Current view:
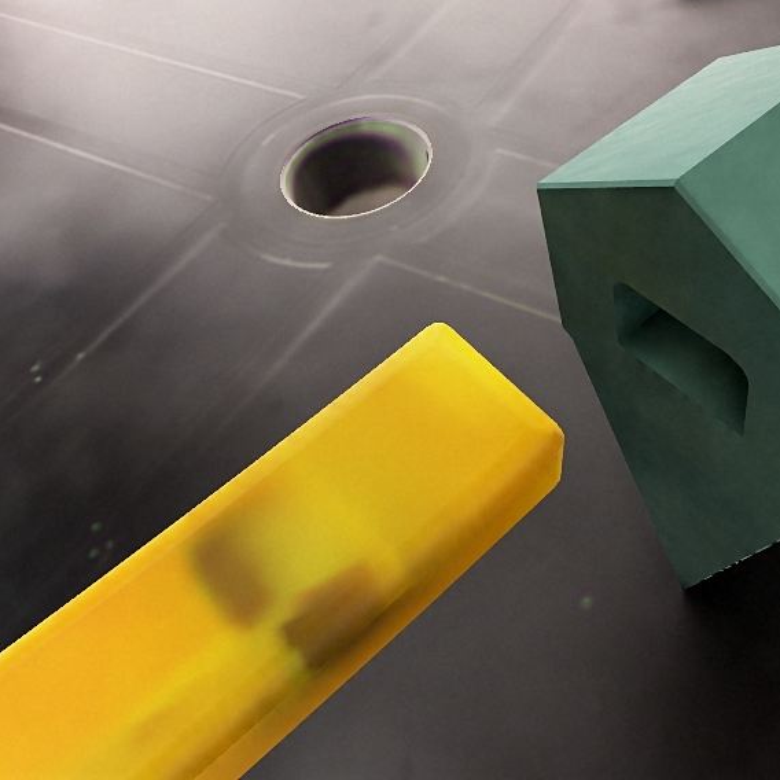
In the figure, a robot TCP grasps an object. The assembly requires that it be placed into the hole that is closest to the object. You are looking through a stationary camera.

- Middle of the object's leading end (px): [508, 393]
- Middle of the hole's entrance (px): [677, 355]
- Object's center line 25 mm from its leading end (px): [322, 539]
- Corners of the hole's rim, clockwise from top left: [610, 273], [750, 369], [744, 438], [618, 344]
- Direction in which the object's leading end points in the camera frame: [0.73, -0.57, 0.37]
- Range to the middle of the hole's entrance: 11.0 cm
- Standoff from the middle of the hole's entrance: 22.6 mm
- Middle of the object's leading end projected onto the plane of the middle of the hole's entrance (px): [647, 282]
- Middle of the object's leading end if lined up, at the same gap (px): [548, 465]
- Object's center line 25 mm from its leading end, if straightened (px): [323, 540]
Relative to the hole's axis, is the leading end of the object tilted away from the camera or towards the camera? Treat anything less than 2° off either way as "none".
none
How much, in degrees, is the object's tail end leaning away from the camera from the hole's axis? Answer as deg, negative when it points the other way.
-1
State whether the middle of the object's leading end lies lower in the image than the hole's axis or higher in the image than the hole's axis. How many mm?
9.4 mm higher
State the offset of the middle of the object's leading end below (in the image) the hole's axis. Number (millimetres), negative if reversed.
-9.4
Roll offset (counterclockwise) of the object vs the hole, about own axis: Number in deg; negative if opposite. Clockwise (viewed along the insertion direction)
-12
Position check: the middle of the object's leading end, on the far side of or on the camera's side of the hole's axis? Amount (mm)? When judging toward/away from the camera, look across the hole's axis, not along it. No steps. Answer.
6.4 mm to the camera's side
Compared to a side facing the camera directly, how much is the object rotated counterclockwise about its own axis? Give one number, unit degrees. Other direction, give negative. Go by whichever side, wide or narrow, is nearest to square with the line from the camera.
+22
